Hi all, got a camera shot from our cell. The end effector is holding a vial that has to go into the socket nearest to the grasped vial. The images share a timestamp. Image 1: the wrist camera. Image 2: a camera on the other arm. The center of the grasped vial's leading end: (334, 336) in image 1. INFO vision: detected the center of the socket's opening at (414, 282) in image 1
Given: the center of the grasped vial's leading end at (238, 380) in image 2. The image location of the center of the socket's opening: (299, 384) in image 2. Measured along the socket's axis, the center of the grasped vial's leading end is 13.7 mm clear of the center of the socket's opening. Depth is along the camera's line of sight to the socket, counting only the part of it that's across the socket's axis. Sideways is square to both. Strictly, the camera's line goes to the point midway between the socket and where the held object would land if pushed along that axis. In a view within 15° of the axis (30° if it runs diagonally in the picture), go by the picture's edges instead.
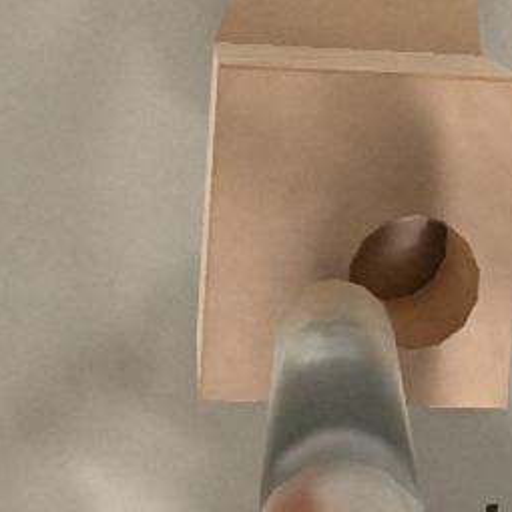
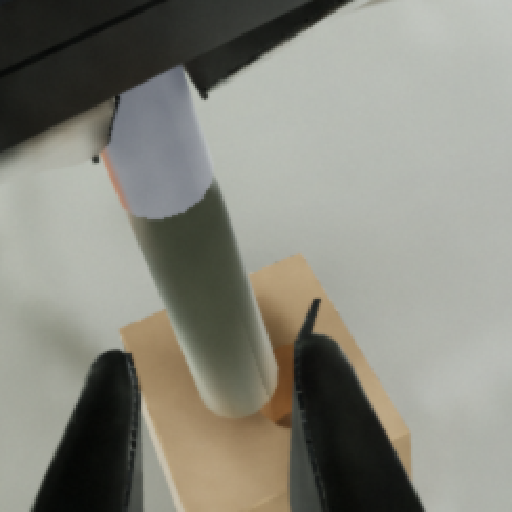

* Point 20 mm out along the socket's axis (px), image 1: (442, 331)
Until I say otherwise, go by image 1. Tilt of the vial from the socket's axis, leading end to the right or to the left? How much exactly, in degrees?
Right, 5°
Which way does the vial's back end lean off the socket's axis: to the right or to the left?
Left
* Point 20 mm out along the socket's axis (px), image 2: (290, 317)
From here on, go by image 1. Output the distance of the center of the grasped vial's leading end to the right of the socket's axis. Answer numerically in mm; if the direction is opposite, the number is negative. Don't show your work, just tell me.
-12.2
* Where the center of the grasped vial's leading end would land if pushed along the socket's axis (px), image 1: (322, 302)
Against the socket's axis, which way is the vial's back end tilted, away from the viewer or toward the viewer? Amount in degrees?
Toward, 3°
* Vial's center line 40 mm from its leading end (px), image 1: (339, 477)
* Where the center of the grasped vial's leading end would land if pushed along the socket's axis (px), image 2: (247, 425)
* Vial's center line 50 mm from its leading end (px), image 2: (171, 196)
